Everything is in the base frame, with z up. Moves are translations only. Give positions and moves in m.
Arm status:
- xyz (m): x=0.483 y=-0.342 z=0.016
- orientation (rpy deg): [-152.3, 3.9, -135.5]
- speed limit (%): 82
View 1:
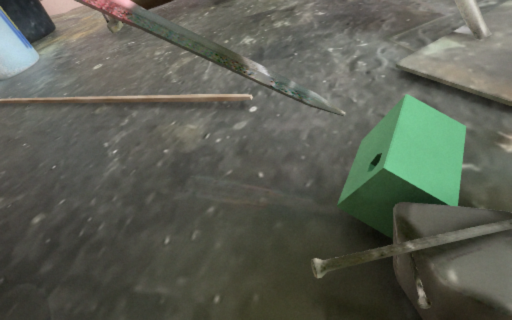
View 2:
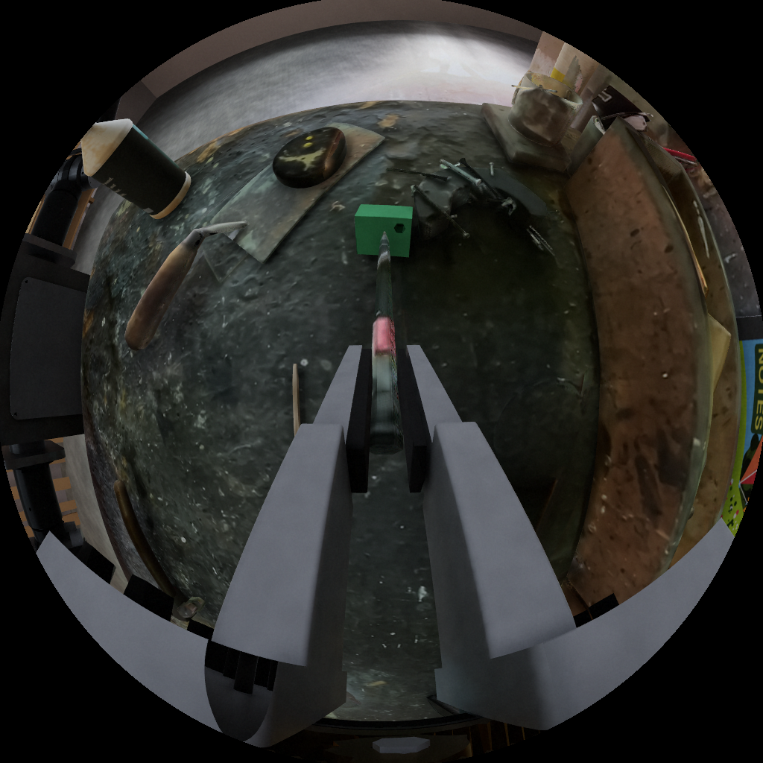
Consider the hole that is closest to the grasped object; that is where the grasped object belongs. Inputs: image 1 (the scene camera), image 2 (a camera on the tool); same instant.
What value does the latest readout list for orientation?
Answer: [-152.3, 3.9, -135.5]
